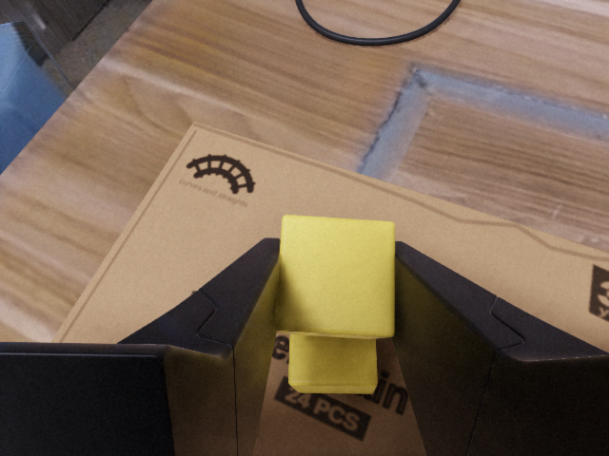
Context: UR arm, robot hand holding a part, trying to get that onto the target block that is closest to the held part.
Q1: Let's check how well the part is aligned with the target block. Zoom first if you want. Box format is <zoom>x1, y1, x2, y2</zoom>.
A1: <zoom>230, 160, 480, 410</zoom>
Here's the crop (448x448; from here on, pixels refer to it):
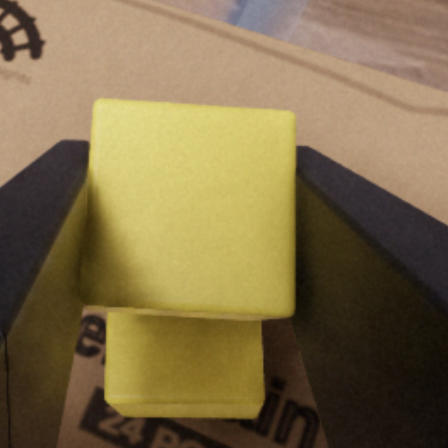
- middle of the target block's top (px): (183,322)
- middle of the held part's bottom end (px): (174,229)
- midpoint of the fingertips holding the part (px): (166,178)
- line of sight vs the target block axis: 11.3°
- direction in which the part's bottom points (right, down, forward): [-0.04, 0.26, 0.97]
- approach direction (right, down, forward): [0.10, 0.42, 0.90]
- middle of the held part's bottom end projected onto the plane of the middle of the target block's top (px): (179,259)
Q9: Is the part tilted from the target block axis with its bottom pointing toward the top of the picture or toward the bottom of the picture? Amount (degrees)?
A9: 10.3° up
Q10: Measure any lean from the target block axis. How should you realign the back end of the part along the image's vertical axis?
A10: Tilt it up
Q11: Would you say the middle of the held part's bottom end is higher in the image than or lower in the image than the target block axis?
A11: higher
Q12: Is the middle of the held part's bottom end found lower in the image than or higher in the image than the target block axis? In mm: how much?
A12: 10.5 mm higher
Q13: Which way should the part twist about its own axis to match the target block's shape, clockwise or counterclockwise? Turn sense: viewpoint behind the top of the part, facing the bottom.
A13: counterclockwise
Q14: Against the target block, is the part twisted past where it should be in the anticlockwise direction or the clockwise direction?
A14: clockwise
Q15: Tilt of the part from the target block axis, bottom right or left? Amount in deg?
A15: 7.7° left
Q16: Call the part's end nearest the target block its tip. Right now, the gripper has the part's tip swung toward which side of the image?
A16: Left
